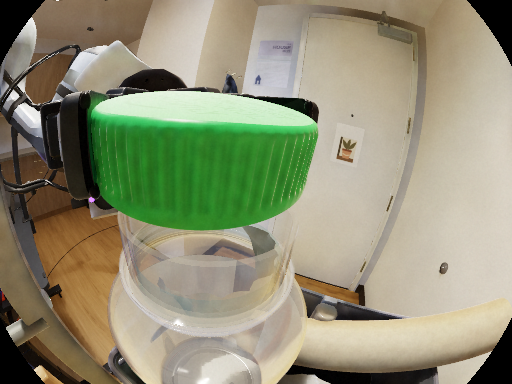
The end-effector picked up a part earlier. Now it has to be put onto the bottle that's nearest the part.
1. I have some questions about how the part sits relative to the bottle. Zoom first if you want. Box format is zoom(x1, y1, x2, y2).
zoom(60, 0, 370, 310)
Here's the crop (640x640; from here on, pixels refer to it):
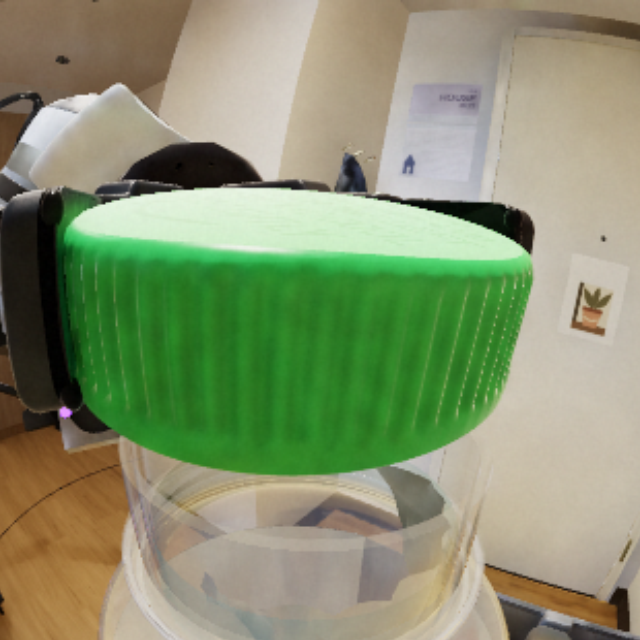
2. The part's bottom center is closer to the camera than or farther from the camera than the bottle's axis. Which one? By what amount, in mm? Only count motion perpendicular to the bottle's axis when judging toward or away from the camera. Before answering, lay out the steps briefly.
Bottom at (291, 327), bottle at (307, 424)
Gap along the axis ≈ 11.9 mm
Pushed straight on, it lands at (285, 406)
Its miss has a component of 16.3 px farther from the camera
Scale that way ≈ 2.77 px/mm
Offset = 16.3 / 2.77 = 5.9 mm
=> Farther, 5.9 mm
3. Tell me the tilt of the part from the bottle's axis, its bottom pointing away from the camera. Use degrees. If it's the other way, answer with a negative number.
12
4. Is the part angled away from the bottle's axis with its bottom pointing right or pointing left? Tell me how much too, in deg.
Right, 1°
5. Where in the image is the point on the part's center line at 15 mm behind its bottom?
(300, 219)
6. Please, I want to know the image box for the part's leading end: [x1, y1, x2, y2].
[73, 270, 504, 479]
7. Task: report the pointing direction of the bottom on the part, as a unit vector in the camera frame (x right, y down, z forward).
[-0.18, 0.84, 0.51]
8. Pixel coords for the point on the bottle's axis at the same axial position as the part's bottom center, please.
(315, 337)
